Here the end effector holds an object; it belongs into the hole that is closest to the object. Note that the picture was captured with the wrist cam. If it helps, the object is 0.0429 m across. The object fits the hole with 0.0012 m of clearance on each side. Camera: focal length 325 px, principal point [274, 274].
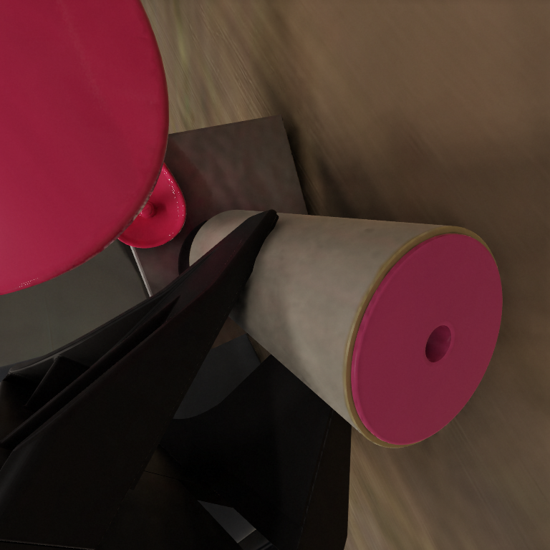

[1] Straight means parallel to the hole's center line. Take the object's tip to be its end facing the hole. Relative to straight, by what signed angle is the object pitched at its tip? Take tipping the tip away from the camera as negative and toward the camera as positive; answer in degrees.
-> +4°
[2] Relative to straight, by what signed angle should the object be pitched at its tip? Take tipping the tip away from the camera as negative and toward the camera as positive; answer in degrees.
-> -4°
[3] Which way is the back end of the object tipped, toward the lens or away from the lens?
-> Away from the lens
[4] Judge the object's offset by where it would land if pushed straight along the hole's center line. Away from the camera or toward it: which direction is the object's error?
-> Away from the camera.
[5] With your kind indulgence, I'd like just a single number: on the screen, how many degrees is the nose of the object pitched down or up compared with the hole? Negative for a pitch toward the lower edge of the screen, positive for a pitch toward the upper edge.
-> +7°
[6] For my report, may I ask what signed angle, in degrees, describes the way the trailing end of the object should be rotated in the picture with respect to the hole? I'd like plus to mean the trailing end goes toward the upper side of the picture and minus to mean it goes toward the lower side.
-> +7°
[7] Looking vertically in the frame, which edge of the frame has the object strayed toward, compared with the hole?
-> The top edge
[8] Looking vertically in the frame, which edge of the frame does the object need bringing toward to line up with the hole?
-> The bottom edge
